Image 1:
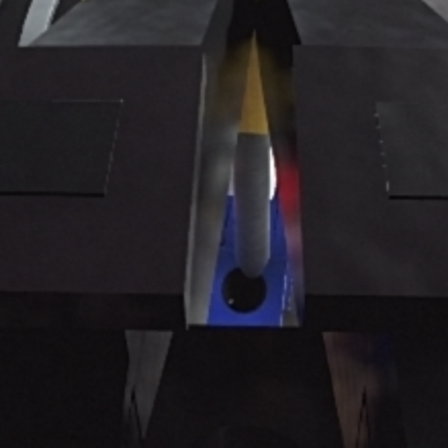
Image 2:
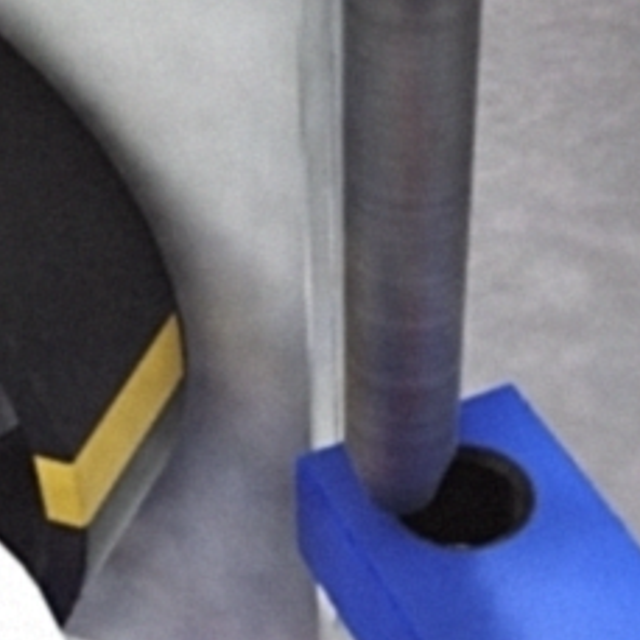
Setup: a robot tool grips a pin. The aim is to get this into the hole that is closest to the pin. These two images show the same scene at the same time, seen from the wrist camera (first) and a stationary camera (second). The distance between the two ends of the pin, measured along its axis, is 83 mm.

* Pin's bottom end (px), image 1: (252, 268)
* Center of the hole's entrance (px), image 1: (244, 289)
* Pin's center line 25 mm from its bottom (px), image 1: (252, 192)
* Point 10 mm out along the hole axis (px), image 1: (243, 261)
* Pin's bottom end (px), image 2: (399, 493)
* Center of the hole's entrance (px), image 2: (461, 496)
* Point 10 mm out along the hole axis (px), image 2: (469, 384)
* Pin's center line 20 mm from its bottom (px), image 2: (405, 251)
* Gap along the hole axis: 1.0 mm
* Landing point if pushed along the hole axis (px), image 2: (398, 504)
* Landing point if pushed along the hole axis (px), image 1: (252, 271)

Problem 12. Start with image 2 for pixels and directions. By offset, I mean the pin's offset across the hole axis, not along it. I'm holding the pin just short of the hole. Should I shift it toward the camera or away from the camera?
I should shift it away from the camera.

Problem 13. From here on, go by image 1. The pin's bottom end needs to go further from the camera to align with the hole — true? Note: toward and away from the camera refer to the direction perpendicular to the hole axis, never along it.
No

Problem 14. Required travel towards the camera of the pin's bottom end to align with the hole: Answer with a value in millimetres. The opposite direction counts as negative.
3.6
